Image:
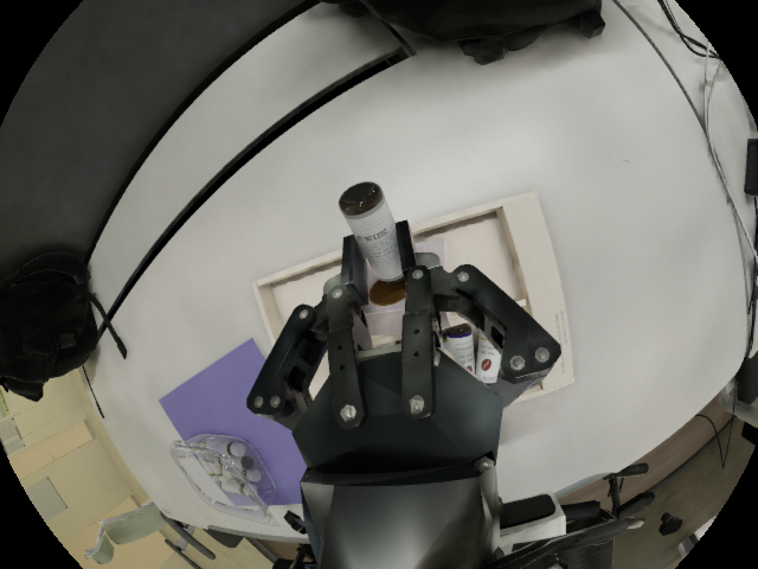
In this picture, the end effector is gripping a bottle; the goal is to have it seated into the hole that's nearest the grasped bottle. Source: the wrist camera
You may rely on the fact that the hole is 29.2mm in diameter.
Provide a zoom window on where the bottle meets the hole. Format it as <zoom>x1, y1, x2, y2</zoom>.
<zoom>320, 130, 510, 320</zoom>
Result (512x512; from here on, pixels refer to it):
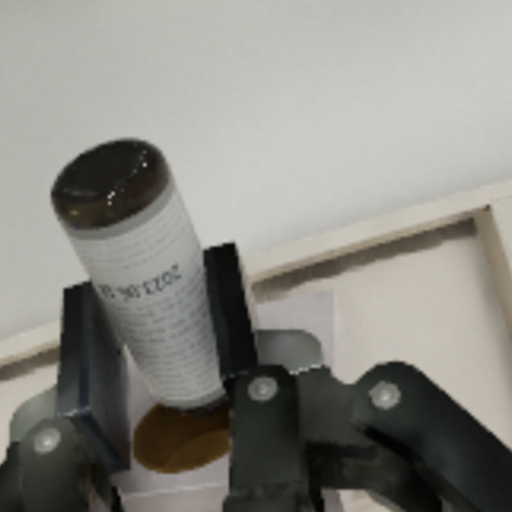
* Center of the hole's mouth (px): [191, 425]
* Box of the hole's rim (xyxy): [137, 386, 246, 468]
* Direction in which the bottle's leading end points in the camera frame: [0.32, 0.57, 0.75]
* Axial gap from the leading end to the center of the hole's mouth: 5.8 mm
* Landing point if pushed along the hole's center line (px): [212, 408]
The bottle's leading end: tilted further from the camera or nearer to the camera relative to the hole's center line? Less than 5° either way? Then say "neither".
Further
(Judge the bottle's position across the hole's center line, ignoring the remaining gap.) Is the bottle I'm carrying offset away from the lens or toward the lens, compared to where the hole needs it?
It's offset away from the lens.
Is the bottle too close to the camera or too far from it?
Too far
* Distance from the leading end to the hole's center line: 7.3 mm
